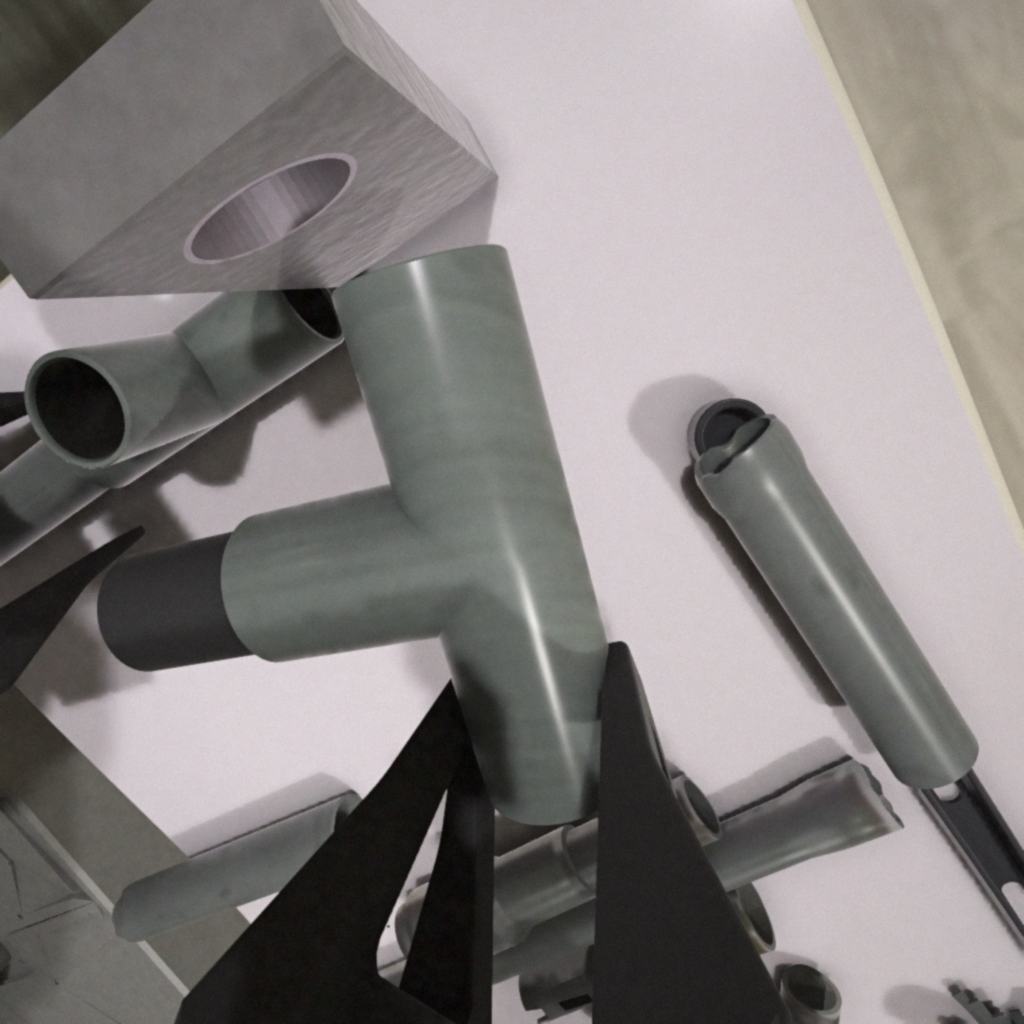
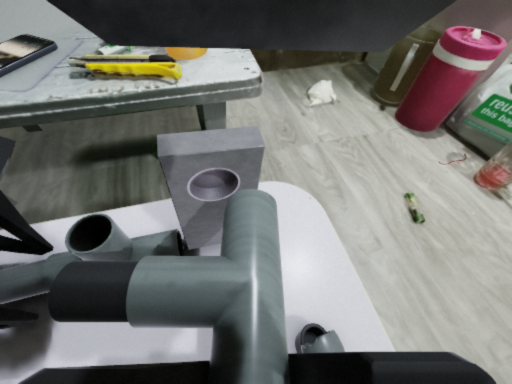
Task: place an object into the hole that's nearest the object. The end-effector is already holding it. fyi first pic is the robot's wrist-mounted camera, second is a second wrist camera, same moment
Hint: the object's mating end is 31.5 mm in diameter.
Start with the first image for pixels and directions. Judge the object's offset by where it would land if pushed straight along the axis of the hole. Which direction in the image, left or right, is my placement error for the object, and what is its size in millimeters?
Right, 16.8 mm

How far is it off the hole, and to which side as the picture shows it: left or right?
16.8 mm to the right

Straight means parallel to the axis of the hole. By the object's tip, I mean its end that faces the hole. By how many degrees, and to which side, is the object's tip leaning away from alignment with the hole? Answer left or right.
15 degrees, right

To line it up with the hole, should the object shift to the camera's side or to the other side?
the other side
